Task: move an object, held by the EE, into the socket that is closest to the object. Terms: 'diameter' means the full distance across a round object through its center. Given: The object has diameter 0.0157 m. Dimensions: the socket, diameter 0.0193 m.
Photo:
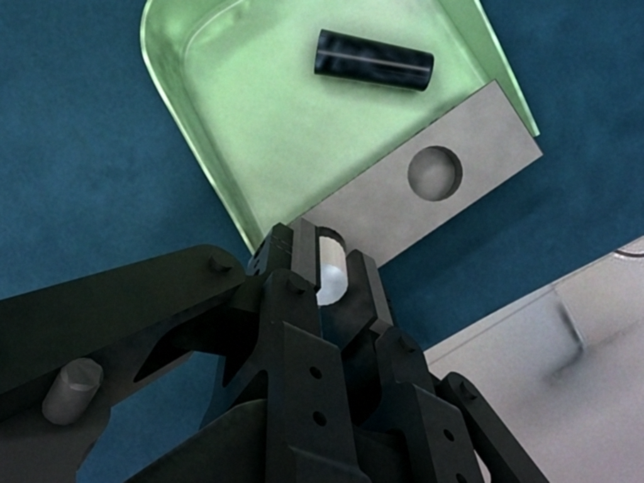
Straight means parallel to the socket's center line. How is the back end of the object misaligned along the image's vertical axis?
Tilted down
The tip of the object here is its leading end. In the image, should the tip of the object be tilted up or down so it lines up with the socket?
down
